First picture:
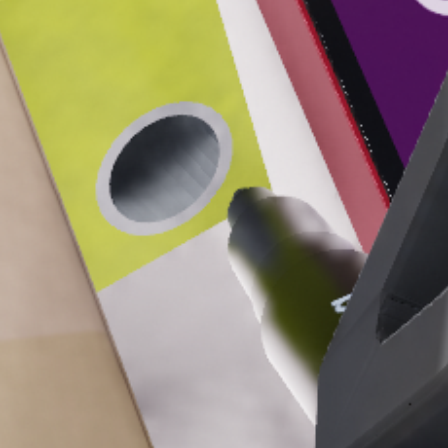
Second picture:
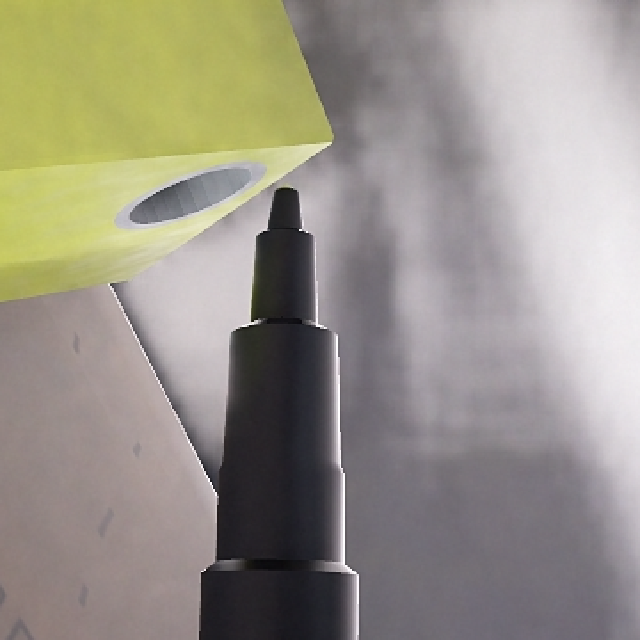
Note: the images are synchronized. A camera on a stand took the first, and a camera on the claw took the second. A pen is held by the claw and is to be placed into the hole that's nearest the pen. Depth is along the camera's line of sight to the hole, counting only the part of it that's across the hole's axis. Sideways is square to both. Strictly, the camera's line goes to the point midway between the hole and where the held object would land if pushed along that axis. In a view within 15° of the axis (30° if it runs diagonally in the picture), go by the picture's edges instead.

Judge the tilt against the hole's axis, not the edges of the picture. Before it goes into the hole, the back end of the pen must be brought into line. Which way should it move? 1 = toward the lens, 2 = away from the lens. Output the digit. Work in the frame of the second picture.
2

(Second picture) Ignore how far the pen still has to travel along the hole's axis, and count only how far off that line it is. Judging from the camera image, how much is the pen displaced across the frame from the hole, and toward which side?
9 mm toward the right

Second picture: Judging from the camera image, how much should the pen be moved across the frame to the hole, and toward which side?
9 mm toward the left

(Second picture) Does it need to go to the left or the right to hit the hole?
left

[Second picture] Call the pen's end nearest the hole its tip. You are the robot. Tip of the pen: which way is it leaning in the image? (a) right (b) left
a
